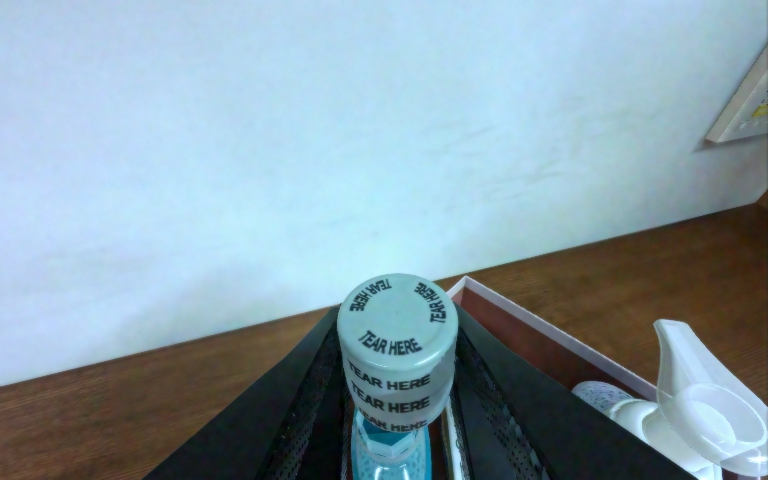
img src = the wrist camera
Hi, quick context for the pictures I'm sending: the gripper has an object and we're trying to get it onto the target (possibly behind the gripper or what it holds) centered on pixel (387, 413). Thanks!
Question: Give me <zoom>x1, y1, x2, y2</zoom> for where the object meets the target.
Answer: <zoom>270, 180, 570, 480</zoom>
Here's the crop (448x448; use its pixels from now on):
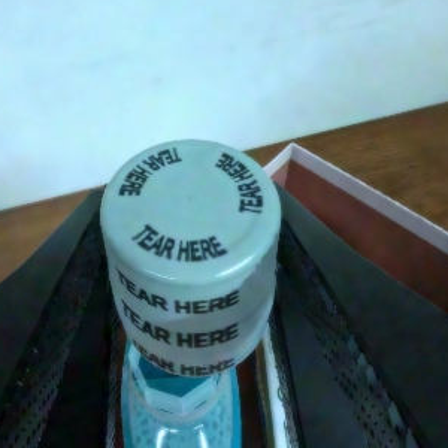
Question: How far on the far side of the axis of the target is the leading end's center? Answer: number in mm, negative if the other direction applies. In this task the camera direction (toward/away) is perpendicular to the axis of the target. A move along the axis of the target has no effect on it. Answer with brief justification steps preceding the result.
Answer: Leading end at [193, 296], target at [175, 348]
Gap along the axis ≈ 39.1 mm
Pushed straight on, it lands at [196, 362]
Its miss has a component of 15.6 px nearer to the camera
Scale that way ≈ 4.02 px/mm
Offset = 15.6 / 4.02 = 3.9 mm
So: -3.9
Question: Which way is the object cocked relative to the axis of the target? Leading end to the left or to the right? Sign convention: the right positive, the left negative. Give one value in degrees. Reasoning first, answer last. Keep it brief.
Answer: Leading end at [193, 296]
30 mm back along its center line: [189, 206]
If it were straight, that would be at [190, 216]
The difference has a component of 0.2 px to the left
At about 5.79 px/mm, that's 0.2 / 5.79 = 0.0 mm
Its upper end leans asin(0.0 / 30) = 0° that way
So: 0
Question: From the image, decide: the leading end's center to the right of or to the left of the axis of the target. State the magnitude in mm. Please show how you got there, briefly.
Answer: Leading end at [193, 296], target at [175, 348]
Gap along the axis ≈ 39.1 mm
Pushed straight on, it lands at [196, 362]
Its miss has a component of 19.5 px to the right
Scale that way ≈ 3.61 px/mm
Offset = 19.5 / 3.61 = 5.4 mm
So: right, 5.4 mm
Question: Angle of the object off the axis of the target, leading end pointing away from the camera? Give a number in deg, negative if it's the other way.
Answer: -4
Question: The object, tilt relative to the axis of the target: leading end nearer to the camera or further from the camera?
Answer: nearer
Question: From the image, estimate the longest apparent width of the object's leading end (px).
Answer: 149 px
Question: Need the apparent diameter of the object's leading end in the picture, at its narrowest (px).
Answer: 145 px
